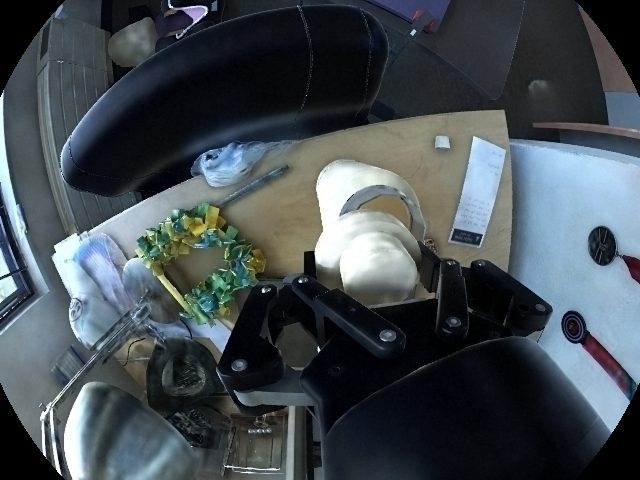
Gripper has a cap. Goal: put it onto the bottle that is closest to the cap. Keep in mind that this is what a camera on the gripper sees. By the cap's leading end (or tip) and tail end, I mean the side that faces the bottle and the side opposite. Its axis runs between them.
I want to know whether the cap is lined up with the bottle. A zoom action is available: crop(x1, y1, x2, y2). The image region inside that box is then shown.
crop(240, 140, 490, 390)
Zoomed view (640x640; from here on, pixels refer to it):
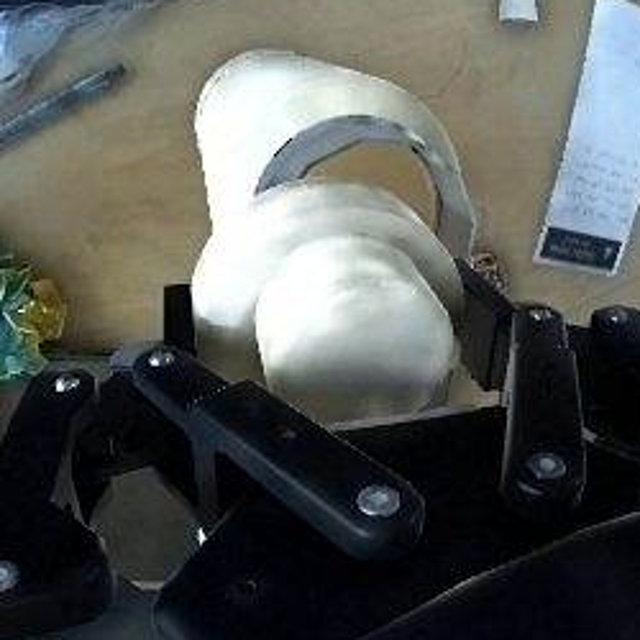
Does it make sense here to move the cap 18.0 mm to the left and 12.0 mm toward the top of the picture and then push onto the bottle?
No. That move goes the wrong way. Tilt the cap's tail end 5 degrees toward the top of the picture, pivoting on its leading end. Shift the cap 18.0 mm to the right and 12.0 mm toward the top of the picture. Then slide it straight on.
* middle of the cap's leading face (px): (317, 294)
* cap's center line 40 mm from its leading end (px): (352, 383)
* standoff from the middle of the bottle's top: 5.6 mm
